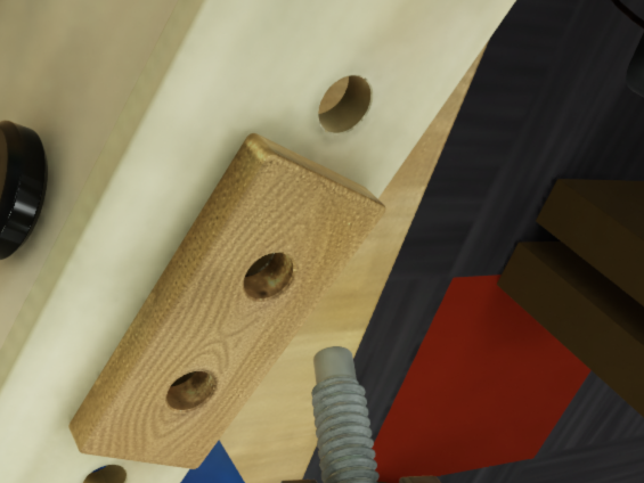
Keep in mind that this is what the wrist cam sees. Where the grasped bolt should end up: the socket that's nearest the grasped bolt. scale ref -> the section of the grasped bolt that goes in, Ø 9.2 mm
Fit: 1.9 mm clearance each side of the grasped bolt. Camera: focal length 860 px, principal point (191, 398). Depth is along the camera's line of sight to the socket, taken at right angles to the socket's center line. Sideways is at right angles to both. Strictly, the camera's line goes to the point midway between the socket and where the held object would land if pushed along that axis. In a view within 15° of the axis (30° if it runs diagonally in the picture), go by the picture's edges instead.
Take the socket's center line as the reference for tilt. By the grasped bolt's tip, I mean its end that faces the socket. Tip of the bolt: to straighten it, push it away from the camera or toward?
Away
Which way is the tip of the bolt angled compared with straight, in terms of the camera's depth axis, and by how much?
Toward the camera, 2°
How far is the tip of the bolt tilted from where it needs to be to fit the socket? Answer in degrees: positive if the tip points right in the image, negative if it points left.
+25°
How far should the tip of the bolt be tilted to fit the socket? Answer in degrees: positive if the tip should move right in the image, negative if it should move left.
-25°
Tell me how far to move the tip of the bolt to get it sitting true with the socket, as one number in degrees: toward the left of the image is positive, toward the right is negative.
25°
